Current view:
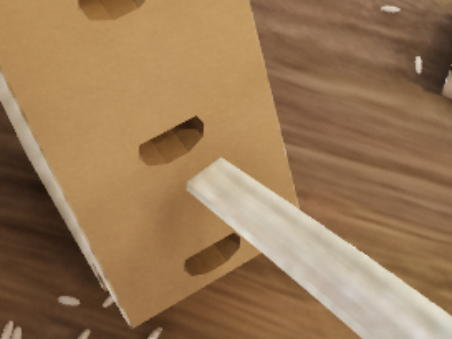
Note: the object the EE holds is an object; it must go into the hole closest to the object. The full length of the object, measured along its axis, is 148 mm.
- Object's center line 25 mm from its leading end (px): (283, 233)
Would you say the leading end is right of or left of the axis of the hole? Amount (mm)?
1.7 mm right
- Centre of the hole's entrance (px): (173, 144)
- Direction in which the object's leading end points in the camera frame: [-0.70, -0.38, 0.61]
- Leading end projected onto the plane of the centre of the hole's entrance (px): (179, 139)
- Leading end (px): (206, 175)
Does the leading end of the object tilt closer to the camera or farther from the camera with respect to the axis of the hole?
Farther
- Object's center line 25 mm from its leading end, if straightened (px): (266, 256)
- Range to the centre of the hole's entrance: 21.7 cm
